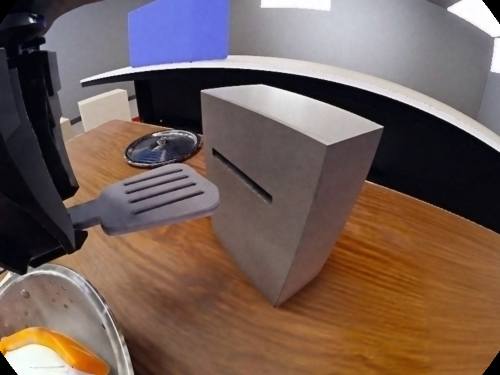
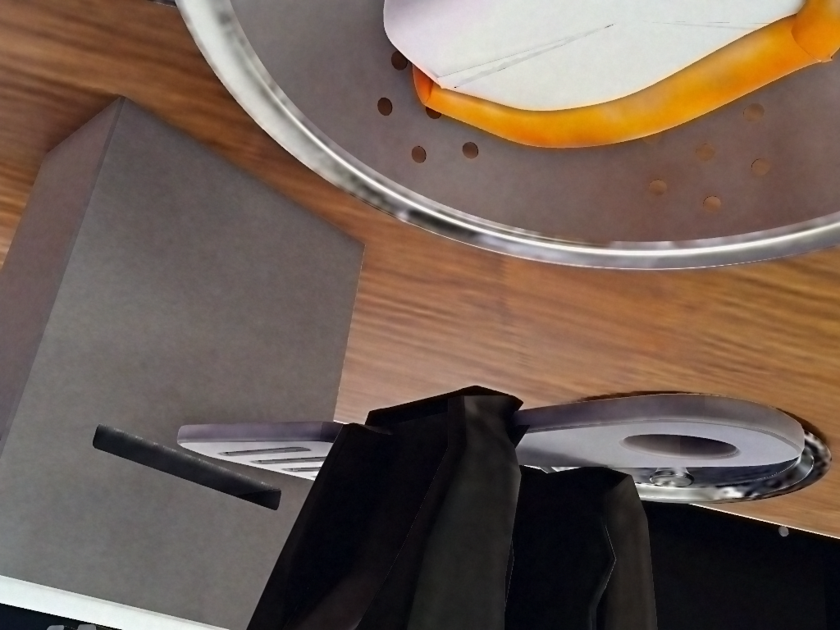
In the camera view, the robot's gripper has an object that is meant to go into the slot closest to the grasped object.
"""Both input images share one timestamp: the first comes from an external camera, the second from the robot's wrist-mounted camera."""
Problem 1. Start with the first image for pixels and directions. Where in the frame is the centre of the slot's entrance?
(236, 172)

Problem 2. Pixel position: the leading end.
(205, 179)

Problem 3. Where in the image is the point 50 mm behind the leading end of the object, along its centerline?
(75, 217)

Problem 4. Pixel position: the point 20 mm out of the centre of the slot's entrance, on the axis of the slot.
(187, 189)

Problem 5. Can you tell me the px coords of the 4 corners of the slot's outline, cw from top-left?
(212, 146), (272, 196), (271, 207), (212, 155)

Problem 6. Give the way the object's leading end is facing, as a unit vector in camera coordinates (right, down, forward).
[0.79, -0.26, 0.55]

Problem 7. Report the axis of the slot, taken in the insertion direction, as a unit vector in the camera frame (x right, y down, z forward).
[0.81, -0.33, 0.49]

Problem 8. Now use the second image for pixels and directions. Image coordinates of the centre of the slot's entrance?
(194, 469)

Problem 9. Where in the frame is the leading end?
(254, 459)

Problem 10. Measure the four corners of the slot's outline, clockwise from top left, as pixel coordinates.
(98, 421), (282, 489), (277, 511), (91, 446)

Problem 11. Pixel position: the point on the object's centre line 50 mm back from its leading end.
(449, 447)

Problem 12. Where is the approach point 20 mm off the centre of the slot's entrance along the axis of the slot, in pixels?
(258, 456)

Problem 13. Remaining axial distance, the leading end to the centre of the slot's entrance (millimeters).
10.6 mm

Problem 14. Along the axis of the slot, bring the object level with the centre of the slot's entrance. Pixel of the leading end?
(221, 466)

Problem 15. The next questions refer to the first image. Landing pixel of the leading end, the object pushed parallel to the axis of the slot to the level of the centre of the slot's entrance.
(229, 170)

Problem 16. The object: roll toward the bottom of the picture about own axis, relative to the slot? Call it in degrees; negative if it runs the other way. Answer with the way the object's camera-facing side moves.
-6.0

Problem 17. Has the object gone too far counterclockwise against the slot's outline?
Yes

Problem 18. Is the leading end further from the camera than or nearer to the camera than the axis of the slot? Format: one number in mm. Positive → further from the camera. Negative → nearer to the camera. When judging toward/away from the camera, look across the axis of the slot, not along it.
+5.9

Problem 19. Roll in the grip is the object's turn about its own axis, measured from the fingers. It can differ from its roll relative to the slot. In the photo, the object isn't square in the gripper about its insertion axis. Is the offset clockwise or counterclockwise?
Counterclockwise

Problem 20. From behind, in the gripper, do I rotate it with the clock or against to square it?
with

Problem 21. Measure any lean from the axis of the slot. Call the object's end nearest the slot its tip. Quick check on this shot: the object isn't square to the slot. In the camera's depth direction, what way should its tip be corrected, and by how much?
Toward the camera, 4.1°

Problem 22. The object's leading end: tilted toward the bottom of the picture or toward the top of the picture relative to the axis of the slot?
down

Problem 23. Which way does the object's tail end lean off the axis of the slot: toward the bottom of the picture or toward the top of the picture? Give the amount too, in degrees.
up, 3.9 deg

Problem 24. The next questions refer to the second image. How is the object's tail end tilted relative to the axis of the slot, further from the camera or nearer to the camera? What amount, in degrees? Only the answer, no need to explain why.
nearer, 3.4 deg

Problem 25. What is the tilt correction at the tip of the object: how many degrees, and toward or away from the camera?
3.4° toward the camera
